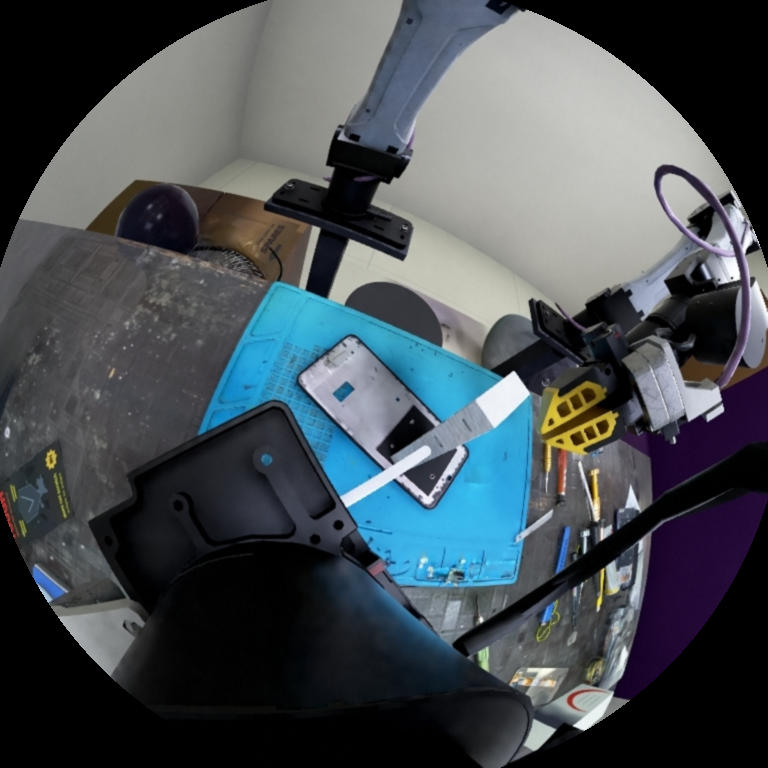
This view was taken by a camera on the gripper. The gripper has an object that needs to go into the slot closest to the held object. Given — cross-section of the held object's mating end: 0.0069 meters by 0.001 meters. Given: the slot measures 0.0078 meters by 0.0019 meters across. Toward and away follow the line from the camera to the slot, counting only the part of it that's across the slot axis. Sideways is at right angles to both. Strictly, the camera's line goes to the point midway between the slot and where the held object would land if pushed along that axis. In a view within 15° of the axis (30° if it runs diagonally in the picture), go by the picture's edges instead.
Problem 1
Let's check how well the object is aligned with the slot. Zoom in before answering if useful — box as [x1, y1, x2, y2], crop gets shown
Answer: [370, 400, 470, 500]
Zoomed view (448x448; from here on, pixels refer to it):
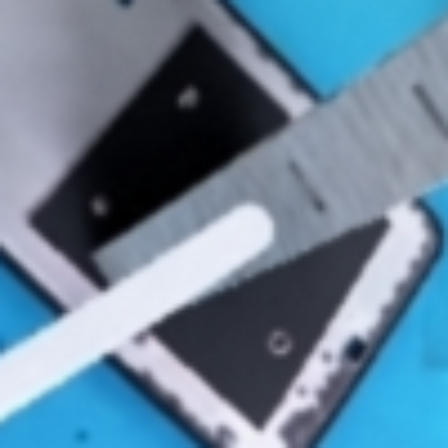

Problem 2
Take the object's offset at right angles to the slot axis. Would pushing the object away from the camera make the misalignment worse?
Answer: Yes

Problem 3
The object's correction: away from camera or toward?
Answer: Toward the camera.

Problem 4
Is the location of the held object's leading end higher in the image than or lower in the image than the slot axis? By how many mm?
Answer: lower, 0.2 mm

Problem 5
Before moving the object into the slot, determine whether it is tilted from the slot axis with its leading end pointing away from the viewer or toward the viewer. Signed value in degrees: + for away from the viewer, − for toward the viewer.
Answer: -10

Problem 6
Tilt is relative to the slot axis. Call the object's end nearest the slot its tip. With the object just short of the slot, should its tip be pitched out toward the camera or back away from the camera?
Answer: Back away from the camera

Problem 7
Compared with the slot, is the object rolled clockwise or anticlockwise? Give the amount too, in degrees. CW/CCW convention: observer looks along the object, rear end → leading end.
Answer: Can't tell exactly from this view: probably between 13° clockwise and 24° anticlockwise. I'd look again from closer, or from another side.

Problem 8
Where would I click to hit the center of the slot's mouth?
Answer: (306, 186)

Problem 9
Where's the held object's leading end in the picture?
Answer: (268, 216)

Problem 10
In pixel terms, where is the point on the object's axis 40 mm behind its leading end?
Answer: (16, 377)

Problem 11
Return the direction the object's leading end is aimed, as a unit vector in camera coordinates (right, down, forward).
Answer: [0.83, -0.44, 0.34]

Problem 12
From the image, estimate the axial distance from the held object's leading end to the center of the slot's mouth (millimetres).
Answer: 5.6 mm

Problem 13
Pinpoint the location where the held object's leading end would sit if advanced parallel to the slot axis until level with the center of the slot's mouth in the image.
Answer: (296, 195)
